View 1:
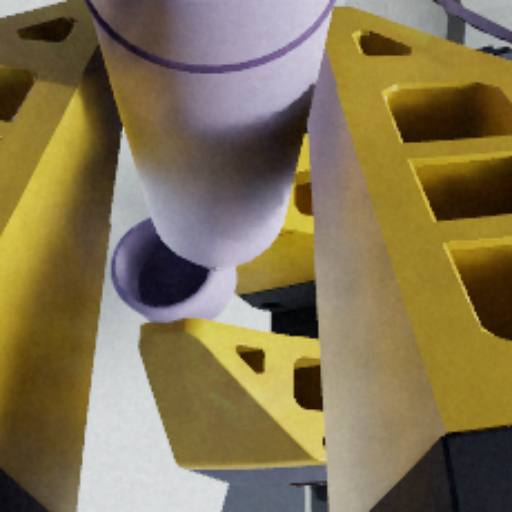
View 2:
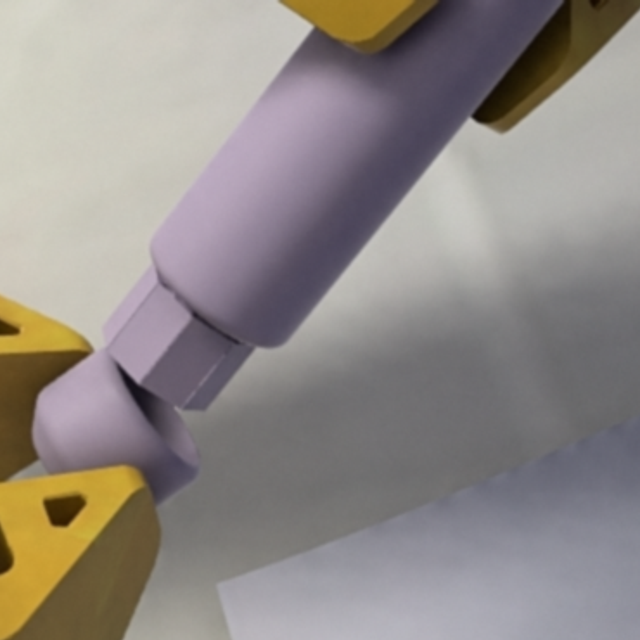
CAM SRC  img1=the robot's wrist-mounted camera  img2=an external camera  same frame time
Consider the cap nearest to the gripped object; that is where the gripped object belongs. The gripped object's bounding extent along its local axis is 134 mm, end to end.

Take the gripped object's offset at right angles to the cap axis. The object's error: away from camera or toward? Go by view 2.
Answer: Toward the camera.
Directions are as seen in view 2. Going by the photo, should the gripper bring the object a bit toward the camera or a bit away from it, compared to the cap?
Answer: A bit away from the camera, 12 mm.
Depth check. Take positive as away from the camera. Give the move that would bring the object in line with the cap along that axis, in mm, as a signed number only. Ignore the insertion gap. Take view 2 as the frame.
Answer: +12
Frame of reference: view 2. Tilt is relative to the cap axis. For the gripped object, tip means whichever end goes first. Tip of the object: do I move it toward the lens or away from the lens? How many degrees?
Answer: Toward the lens, 7°
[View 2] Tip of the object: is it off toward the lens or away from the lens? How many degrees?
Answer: Away from the lens, 7°
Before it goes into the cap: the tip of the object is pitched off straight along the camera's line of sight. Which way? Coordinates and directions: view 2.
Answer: Away from the lens
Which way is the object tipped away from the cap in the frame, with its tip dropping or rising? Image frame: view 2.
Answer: dropping
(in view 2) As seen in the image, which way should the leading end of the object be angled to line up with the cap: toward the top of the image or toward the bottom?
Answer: top
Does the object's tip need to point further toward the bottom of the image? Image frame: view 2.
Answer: No
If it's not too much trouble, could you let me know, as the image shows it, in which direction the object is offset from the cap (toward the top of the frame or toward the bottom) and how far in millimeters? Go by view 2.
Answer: Toward the top of the frame, 4 mm
